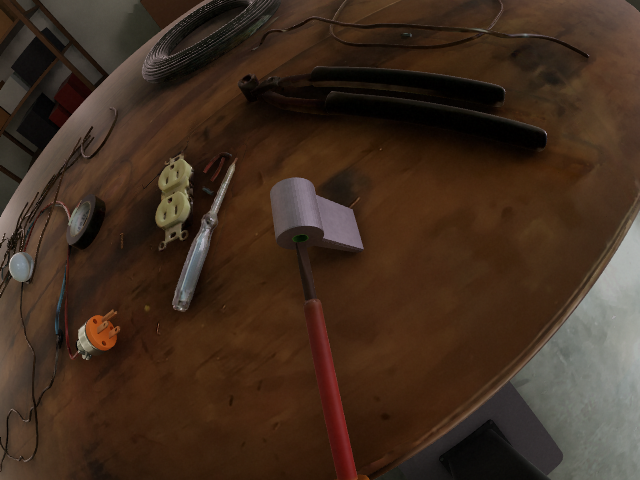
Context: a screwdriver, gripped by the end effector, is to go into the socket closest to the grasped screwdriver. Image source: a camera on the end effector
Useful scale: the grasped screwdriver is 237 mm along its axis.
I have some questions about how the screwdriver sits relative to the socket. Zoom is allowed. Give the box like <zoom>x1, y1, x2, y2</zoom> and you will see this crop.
<zoom>270, 210, 370, 310</zoom>
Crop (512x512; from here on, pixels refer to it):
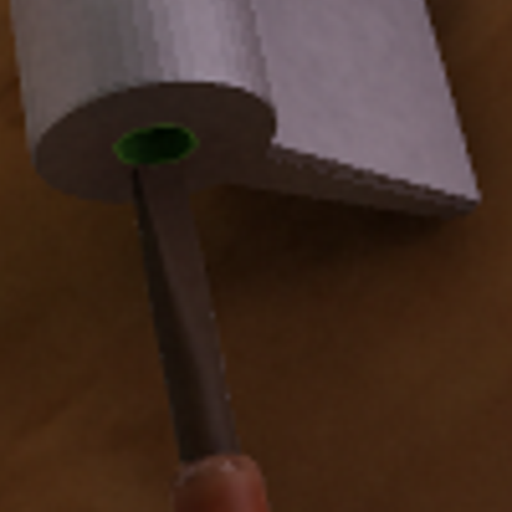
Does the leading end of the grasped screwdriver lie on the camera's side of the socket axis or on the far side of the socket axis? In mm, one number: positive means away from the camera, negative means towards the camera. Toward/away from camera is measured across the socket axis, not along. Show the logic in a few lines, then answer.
Leading end at [156, 170], socket at [156, 145]
Gap along the axis ≈ 1.2 mm
Pushed straight in, it lands at [154, 159]
Its miss has a component of 13.8 px away from the camera
Scale that way ≈ 4.71 px/mm
Offset = 13.8 / 4.71 = 2.9 mm
Answer: 2.9
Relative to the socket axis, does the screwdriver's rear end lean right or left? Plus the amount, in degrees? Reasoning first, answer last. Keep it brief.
Leading end at [156, 170]
20 mm back along its center line: [191, 356]
If it were straight, that would be at [190, 356]
The difference has a component of 0.8 px right
At about 10.63 px/mm, that's 0.8 / 10.63 = 0.1 mm
Its rear end leans asin(0.1 / 20) = 0° that way
Answer: 0°
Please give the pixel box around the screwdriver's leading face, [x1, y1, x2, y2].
[129, 162, 183, 177]
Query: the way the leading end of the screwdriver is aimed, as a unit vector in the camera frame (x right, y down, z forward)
[-0.19, -0.87, 0.45]
